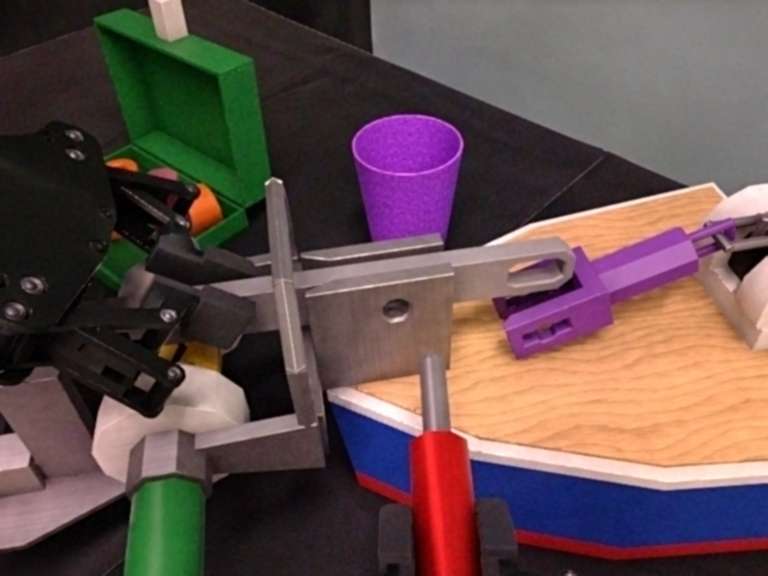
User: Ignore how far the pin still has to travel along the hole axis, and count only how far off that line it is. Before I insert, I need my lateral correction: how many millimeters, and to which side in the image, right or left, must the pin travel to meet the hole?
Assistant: 7 mm, left

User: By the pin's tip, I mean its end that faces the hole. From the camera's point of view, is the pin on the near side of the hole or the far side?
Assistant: The near side.

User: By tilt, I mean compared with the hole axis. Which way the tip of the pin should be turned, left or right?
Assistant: It should be turned to the left.

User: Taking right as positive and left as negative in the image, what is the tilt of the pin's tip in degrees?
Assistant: 9°

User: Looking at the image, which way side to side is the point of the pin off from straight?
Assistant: Right
